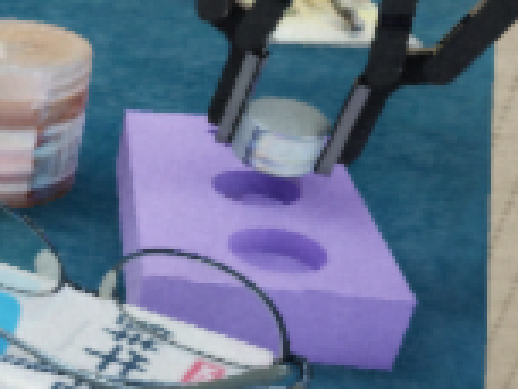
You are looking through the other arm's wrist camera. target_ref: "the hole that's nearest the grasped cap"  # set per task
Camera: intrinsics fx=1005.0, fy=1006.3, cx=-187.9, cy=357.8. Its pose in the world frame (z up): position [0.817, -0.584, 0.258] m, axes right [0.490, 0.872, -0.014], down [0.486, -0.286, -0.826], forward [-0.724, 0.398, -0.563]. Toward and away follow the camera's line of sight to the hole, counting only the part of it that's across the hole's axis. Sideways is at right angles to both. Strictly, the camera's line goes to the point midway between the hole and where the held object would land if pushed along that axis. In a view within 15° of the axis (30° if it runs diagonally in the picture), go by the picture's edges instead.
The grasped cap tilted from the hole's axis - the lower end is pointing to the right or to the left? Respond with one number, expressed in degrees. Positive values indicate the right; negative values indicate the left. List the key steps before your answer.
Lower end at (272, 155)
10 mm back along its center line: (281, 134)
If it were straight, that would be at (278, 132)
The difference has a component of 3.1 px to the right
At about 2.61 px/mm, that's 3.1 / 2.61 = 1.2 mm
Its back end leans asin(1.2 / 10) = 7° that way, so its lower end points to the left
Answer: -7
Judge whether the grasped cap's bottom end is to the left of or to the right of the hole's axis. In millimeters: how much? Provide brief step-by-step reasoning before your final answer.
Lower end at (272, 155), hole at (255, 187)
Gap along the axis ≈ 14.3 mm
Pushed straight in, it lands at (264, 186)
Its miss has a component of 8.0 px to the right
Scale that way ≈ 2.52 px/mm
Offset = 8.0 / 2.52 = 3.2 mm
Answer: right, 3.2 mm
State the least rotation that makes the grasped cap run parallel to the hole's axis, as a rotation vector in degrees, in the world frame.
[-1, -9, 0]
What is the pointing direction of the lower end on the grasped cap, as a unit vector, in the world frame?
[-0.15, 0.01, -0.99]
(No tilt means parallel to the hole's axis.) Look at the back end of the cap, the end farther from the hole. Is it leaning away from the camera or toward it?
Toward it
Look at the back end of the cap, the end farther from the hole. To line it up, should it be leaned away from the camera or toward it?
Away
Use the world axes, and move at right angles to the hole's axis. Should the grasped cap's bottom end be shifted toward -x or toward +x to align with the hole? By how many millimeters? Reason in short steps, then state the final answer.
Move to the right ≈ -3.2 mm, along [0.82, 0.58, 0.00]
Move away from the viewer ≈ -2.7 mm, along [-0.58, 0.82, 0.00]
x: -3.2 × 0.82 + -2.7 × -0.58 = -1.1 mm
Answer: -x, 1.1 mm
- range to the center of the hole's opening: 47.5 cm
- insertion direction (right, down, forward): [0.01, 0.83, 0.56]
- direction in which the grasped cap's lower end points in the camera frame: [-0.05, 0.74, 0.67]
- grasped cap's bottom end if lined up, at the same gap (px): (263, 156)
